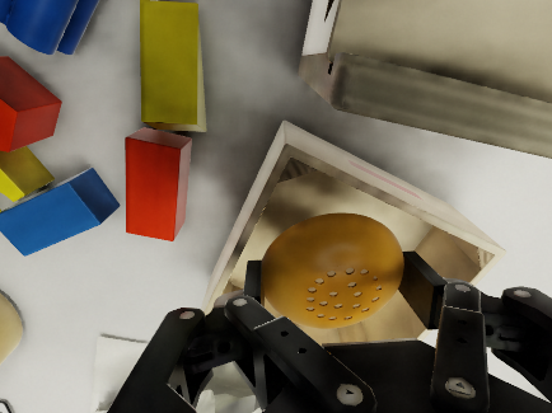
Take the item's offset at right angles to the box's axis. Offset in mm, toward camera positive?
24.7 mm

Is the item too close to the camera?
Yes.

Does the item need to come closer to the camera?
No.

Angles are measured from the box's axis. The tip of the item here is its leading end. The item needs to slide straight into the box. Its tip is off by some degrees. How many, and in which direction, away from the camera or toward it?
10 degrees, toward the camera.
